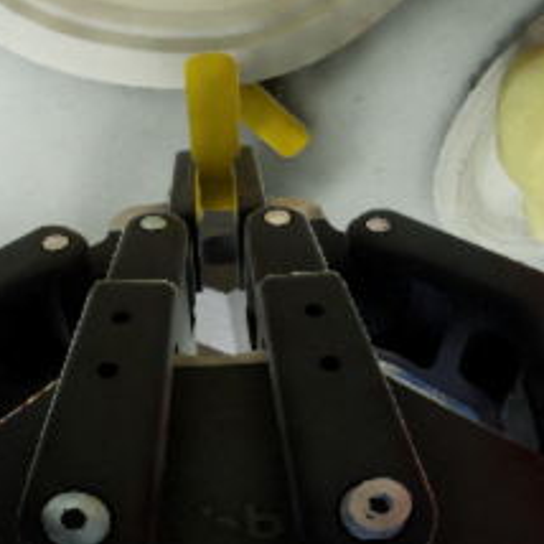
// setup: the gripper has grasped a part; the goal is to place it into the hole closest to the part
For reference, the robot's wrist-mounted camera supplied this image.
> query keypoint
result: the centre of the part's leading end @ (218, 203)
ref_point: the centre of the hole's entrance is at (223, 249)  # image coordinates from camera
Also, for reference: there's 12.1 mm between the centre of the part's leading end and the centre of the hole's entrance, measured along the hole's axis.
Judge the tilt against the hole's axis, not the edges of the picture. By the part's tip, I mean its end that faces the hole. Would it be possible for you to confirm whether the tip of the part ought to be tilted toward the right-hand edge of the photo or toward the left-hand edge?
It ought to be tilted toward the right-hand edge.
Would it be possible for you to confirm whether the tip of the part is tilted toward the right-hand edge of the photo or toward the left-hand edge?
It is tilted toward the left-hand edge.
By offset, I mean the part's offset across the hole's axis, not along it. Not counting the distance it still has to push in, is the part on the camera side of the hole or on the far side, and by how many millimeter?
On the far side, 6.6 mm.
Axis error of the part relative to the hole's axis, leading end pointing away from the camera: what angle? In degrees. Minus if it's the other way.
0.9
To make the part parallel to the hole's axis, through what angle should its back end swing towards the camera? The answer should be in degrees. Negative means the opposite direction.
-0.9
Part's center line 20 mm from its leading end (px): (215, 147)
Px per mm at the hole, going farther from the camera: 2.6
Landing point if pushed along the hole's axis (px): (222, 232)
